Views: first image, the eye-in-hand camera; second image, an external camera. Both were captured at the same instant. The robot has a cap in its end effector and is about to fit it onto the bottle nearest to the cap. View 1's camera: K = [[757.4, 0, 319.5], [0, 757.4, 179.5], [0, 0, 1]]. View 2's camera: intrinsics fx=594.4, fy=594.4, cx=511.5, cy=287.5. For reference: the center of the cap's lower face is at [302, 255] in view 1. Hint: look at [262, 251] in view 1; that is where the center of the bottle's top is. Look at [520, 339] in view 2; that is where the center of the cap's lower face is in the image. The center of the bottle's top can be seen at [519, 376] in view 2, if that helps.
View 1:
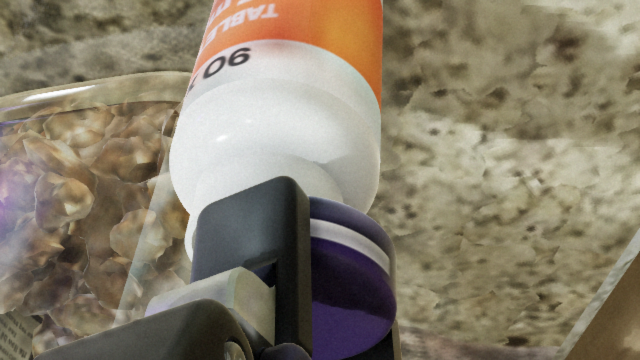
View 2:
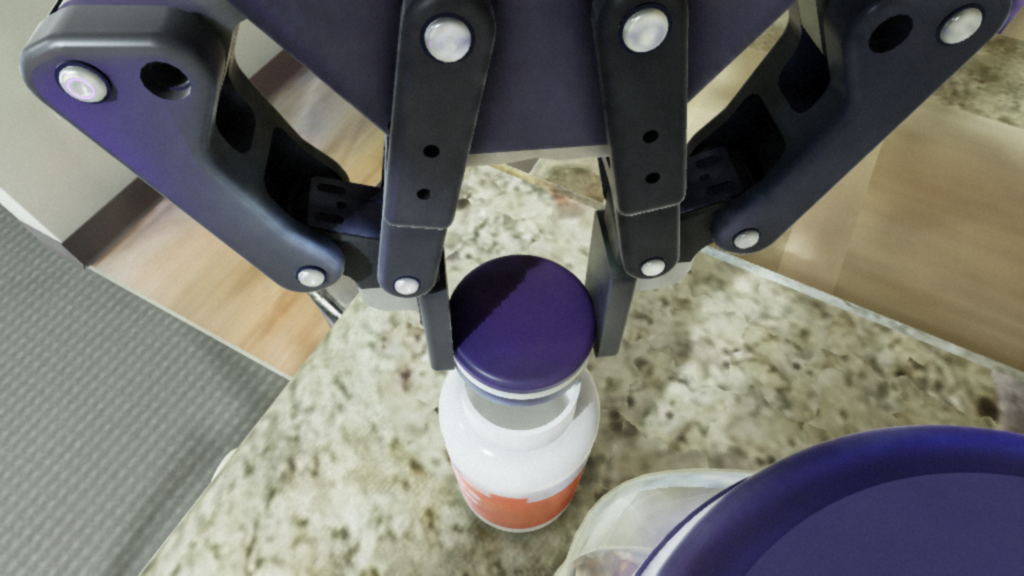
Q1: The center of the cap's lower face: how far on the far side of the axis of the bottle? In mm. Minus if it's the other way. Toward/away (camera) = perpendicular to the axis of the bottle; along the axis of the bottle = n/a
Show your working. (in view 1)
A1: View 1: leading end at [302, 255], bottle at [262, 251]
View 2: leading end at [520, 339], bottle at [519, 376]
Let g be the gap along the axis, d the offset away from view 1's camera, and s the offset to the right in view 1
s ≈ 8.7 mm
In view 1 it looks -0.3 mm out along the axis: 0.78 g + 0.62 d - 0.02 s = -0.3
In view 2 it looks -0.1 mm across the axis (right is positive): 0.9 d + 0.44 s = -0.1
Solving: g = 3.3 mm, d = -4.4 mm
Answer: -4.4
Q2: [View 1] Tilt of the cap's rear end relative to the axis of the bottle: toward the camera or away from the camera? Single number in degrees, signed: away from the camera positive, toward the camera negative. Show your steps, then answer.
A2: If it were straight, the cap would be seen about 52° from end-on
It's seen about 53° from end-on
Its rear end leans 53 - 52 = 1° away from the camera, so its leading end points toward the camera
Answer: 1
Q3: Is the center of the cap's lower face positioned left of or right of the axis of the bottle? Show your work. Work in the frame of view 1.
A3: Leading end at [302, 255], bottle at [262, 251]
Gap along the axis ≈ 3.3 mm
Pushed straight on, it lands at [303, 243]
Its miss has a component of 39.9 px right
Scale that way ≈ 4.61 px/mm
Offset = 39.9 / 4.61 = 8.7 mm
Answer: right
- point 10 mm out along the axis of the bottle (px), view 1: [256, 288]
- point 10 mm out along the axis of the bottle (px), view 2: [520, 361]
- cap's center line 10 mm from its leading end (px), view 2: [521, 323]
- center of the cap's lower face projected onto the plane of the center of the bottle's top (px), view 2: [519, 344]
